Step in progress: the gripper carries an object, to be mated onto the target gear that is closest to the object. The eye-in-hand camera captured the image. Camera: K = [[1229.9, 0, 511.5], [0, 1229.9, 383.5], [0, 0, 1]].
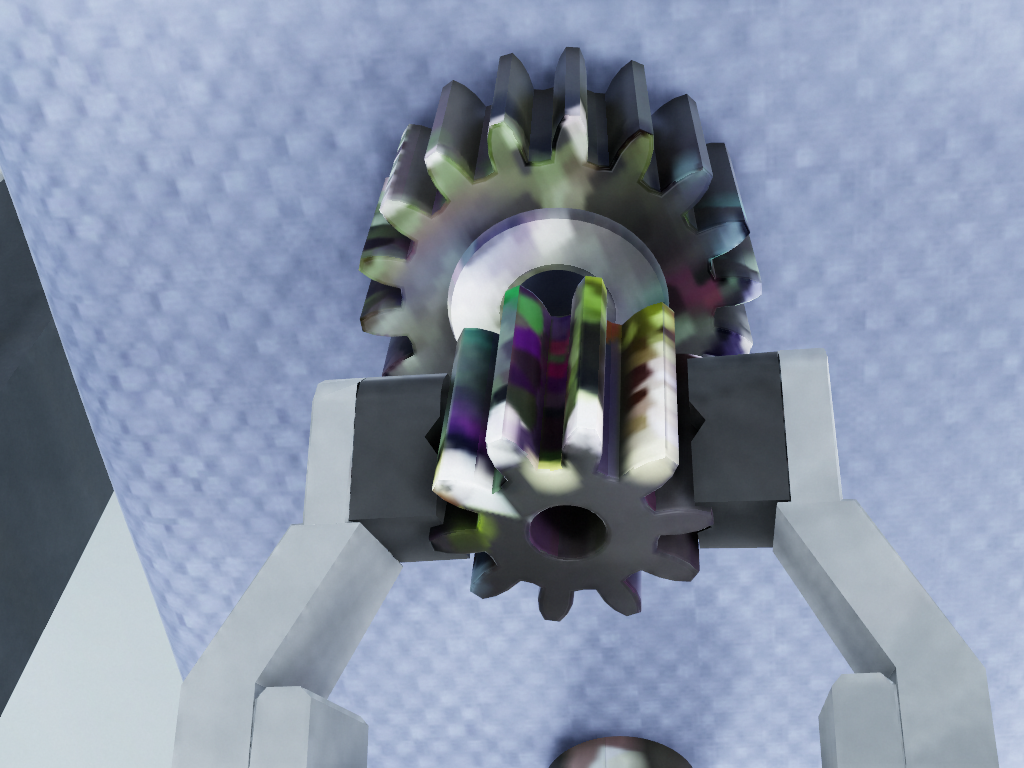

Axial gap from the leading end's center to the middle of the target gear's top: 8.7 mm
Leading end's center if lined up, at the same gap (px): (556, 353)
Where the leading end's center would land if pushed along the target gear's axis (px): (577, 338)
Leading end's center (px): (577, 376)
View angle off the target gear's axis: 30 deg
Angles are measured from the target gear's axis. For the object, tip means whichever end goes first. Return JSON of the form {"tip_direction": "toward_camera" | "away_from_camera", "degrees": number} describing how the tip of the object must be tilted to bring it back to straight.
{"tip_direction": "away_from_camera", "degrees": 8}
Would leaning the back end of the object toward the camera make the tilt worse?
No
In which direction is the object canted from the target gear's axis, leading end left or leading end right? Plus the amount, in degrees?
Right, 2 deg
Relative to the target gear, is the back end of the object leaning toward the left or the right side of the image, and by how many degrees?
Toward the left side, 2 degrees
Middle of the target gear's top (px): (557, 316)
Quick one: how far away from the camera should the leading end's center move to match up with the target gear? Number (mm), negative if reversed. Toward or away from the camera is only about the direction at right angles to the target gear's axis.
-3.2
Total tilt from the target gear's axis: 8 deg
